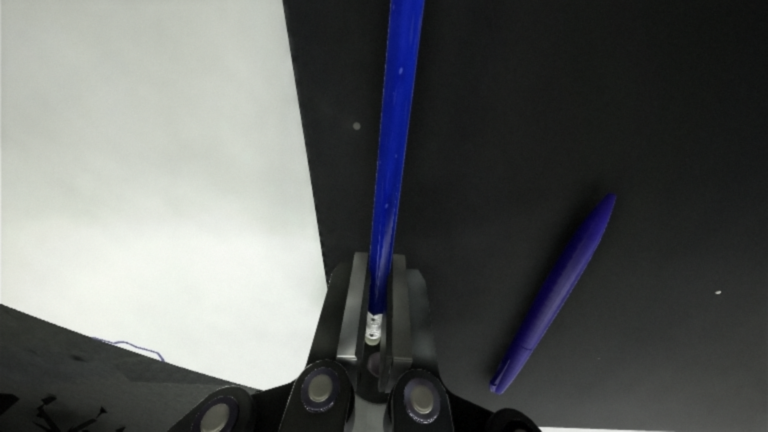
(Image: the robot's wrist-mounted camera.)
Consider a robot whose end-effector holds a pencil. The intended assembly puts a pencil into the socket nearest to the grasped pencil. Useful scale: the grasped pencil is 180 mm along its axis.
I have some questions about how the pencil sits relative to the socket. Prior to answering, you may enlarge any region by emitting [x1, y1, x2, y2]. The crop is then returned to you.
[330, 280, 470, 420]
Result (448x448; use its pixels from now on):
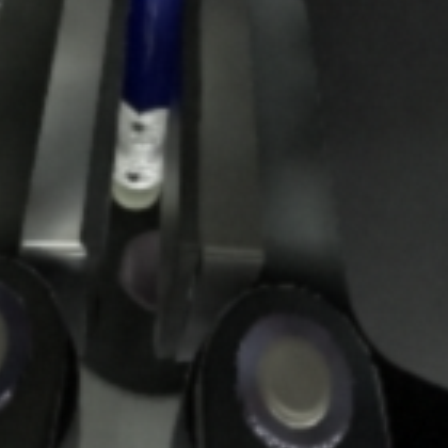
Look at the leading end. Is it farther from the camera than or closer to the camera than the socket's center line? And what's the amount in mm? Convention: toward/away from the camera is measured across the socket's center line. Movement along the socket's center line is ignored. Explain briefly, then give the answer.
Leading end at [134, 196], socket at [158, 268]
Gap along the axis ≈ 8.9 mm
Pushed straight in, it lands at [131, 238]
Its miss has a component of 27.2 px farther from the camera
Scale that way ≈ 8.16 px/mm
Offset = 27.2 / 8.16 = 3.3 mm
Answer: Farther, 3.3 mm
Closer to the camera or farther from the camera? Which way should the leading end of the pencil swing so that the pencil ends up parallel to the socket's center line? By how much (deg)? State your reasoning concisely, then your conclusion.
If it were straight, the pencil would be seen about 33° from end-on
It's seen about 38° from end-on
Its rear end leans 38 - 33 = 5° farther from the camera, so its leading end points closer to the camera
Answer: Farther, 5°
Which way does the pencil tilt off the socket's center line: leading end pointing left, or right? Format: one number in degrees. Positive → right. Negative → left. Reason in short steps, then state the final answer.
Leading end at [134, 196]
20 mm back along its center line: [147, 70]
If it were straight, that would be at [141, 84]
The difference has a component of 4.6 px right
At about 9.18 px/mm, that's 4.6 / 9.18 = 0.5 mm
Its rear end leans asin(0.5 / 20) = 1° that way, so its leading end points left
Answer: -1
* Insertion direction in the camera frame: [-0.06, 0.87, 0.50]
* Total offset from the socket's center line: 4.9 mm
